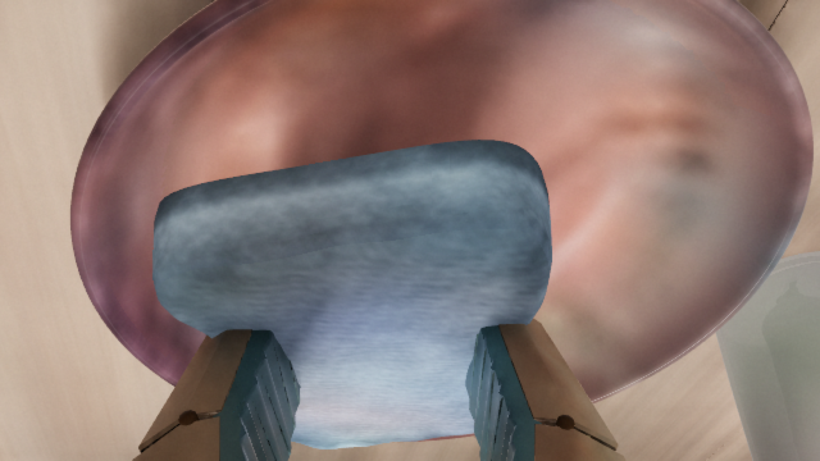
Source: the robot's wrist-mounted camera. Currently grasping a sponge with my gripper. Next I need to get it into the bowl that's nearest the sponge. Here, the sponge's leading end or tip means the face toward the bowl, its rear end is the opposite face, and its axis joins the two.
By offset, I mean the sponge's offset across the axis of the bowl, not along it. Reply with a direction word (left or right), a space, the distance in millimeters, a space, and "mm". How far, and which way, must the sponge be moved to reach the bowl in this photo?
right 19.8 mm
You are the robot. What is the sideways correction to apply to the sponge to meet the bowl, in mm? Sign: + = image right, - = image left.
+19.8 mm
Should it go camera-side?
No.
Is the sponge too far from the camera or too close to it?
Too close to the camera, by 18.6 mm.
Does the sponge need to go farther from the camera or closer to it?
Farther from the camera, by 18.6 mm.
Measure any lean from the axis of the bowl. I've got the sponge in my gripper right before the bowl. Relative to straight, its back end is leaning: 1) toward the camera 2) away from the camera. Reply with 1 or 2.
2
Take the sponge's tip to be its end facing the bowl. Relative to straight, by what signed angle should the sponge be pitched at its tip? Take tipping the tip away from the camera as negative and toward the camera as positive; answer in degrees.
-11°
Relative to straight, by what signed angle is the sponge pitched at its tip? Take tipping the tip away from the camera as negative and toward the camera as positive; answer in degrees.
+11°
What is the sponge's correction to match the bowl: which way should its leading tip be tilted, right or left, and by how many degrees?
Left, 2 degrees
